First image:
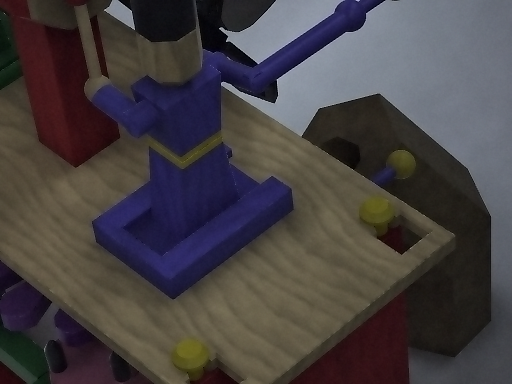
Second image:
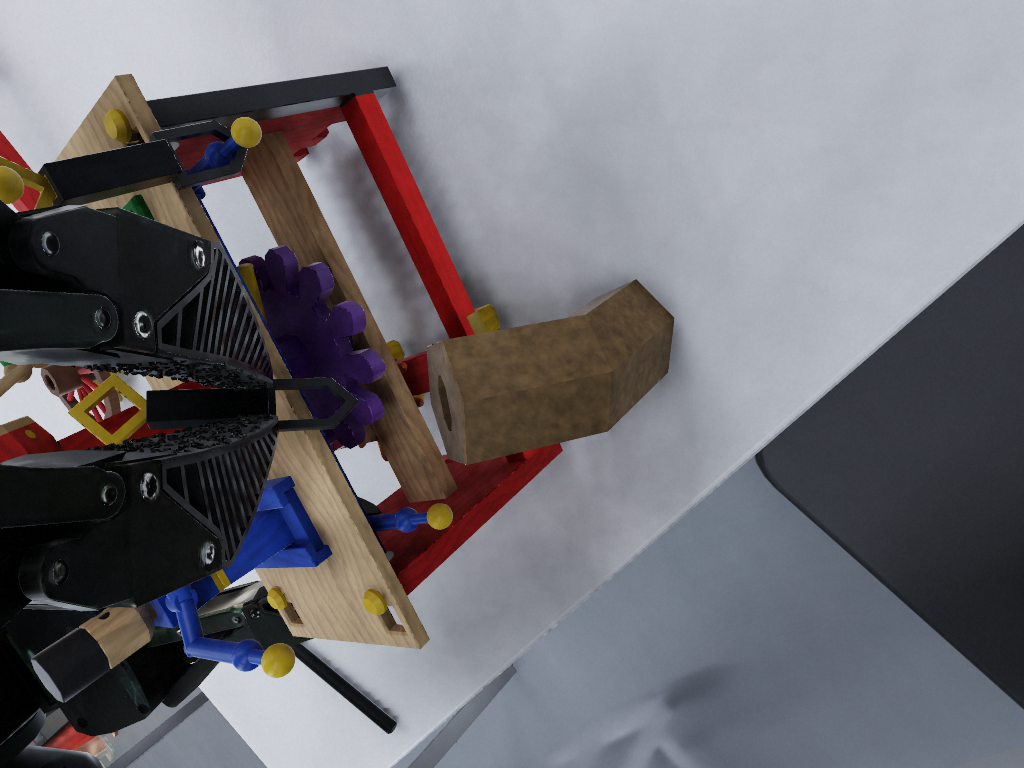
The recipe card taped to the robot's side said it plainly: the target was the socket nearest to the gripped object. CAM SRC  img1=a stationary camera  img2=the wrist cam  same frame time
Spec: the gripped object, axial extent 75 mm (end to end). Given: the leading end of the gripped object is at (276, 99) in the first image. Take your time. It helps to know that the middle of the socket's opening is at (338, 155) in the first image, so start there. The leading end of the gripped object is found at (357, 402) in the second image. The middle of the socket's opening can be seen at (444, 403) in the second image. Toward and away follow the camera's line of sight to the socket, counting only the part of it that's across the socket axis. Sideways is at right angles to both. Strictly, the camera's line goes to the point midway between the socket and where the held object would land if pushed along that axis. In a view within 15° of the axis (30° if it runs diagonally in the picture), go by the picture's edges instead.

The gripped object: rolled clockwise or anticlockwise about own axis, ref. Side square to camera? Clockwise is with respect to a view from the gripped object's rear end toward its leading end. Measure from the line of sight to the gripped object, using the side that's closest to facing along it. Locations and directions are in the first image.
anticlockwise

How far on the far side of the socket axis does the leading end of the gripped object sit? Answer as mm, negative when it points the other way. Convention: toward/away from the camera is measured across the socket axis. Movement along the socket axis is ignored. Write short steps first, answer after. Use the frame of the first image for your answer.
The first image: leading end at (276, 99), socket at (338, 155)
The second image: leading end at (357, 402), socket at (444, 403)
Let g be the gap along the axis, d the offset away from the first image's camera, and s the offset downward in the first image
s ≈ -1.5 mm
In the first image it looks 23.8 mm out along the axis: 0.75 g + 0.66 d = 23.8
In the second image it looks -5.6 mm across the axis (down is positive): -0.98 d - 0.22 s = -5.6
Solving: g = 26.4 mm, d = 6.1 mm
So: 6.1

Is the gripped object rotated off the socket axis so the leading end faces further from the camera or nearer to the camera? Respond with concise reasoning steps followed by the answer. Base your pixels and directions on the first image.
Leading end at (276, 99)
20 mm back along its center line: (226, 60)
If it were straight, that would be at (232, 64)
The difference has a component of 7.0 px further from the camera
At about 2.17 px/mm, that's 7.0 / 2.17 = 3.2 mm
Its rear end leans asin(3.2 / 20) = 9° that way, so its leading end points nearer to the camera
So: nearer
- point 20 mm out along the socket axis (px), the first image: (297, 122)
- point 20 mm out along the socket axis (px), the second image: (381, 416)
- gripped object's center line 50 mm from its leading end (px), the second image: (173, 409)
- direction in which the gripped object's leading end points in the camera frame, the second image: [0.94, -0.03, 0.33]
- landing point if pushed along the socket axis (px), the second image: (442, 385)
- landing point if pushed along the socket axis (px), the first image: (331, 143)
